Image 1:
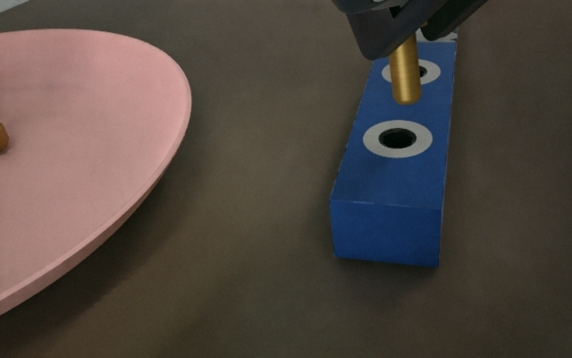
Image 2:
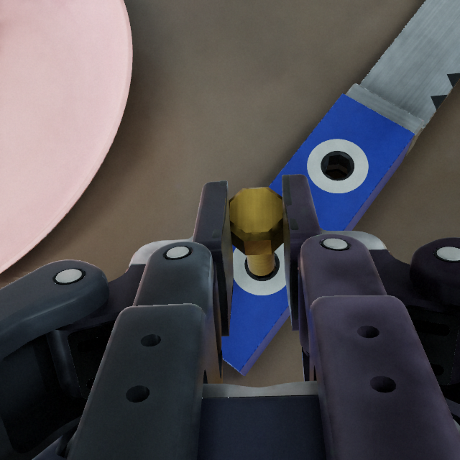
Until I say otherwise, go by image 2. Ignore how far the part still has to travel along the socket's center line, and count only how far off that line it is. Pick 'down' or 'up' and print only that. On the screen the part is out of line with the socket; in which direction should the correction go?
up
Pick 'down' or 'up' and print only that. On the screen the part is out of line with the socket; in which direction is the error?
down
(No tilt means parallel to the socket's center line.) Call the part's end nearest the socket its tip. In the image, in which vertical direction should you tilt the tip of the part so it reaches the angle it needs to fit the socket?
Up
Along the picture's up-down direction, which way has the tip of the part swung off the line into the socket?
Downward
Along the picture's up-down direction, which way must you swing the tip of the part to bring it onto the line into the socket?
Upward
